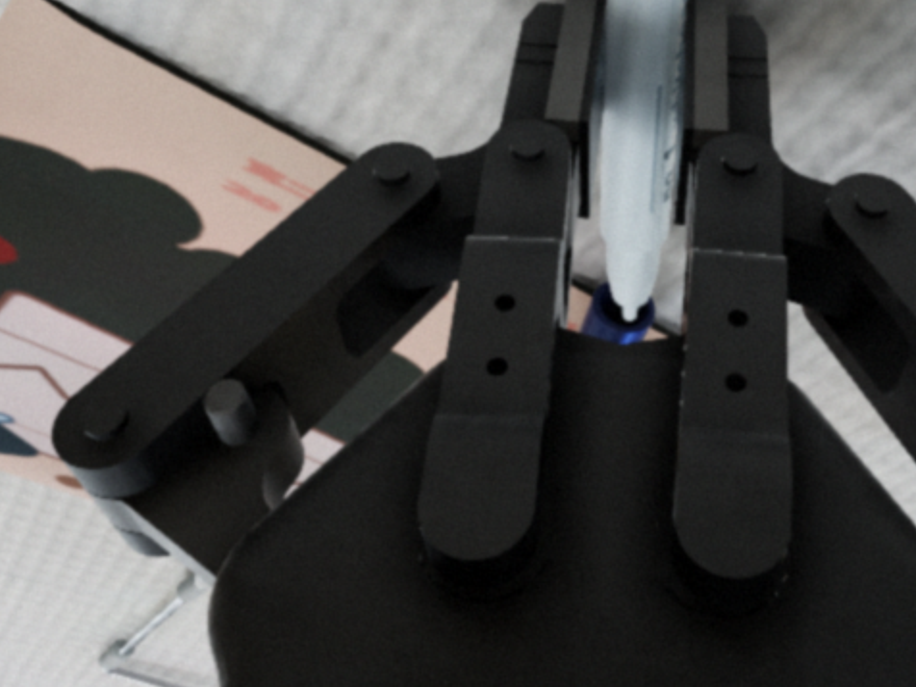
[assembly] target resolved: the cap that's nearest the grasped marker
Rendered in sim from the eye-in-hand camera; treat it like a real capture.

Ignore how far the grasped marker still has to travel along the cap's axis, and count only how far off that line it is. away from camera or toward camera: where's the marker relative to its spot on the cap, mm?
toward camera, 8.1 mm
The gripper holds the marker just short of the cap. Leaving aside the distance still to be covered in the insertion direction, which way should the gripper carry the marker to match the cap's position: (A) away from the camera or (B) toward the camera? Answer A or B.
A
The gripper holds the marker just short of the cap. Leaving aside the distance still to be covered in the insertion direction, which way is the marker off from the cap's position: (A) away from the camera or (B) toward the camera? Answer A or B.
B
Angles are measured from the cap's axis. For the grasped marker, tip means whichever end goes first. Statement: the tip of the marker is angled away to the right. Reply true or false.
true
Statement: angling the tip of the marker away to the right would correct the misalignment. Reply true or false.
false
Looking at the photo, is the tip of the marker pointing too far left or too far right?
It's pointing too far right.
